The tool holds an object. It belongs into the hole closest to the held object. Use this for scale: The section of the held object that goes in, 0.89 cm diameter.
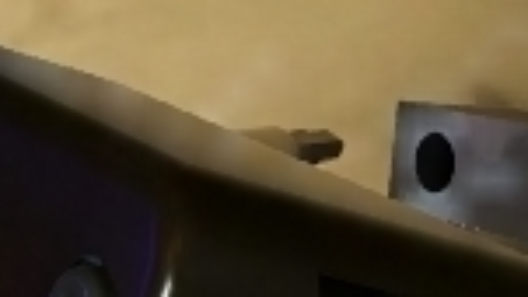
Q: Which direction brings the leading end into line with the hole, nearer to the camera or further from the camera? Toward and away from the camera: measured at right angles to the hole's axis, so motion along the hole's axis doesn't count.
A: Nearer

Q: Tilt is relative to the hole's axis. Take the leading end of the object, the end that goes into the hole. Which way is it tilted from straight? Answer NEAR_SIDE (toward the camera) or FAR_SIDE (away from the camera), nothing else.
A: FAR_SIDE

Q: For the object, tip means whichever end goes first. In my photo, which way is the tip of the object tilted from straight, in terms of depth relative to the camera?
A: Away from the camera
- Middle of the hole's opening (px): (434,162)
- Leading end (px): (339,144)
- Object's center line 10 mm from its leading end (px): (310,148)
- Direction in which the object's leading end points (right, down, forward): [0.62, 0.03, 0.78]
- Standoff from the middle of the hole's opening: 11 mm
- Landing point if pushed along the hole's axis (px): (394,147)
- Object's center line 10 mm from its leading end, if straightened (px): (289,141)
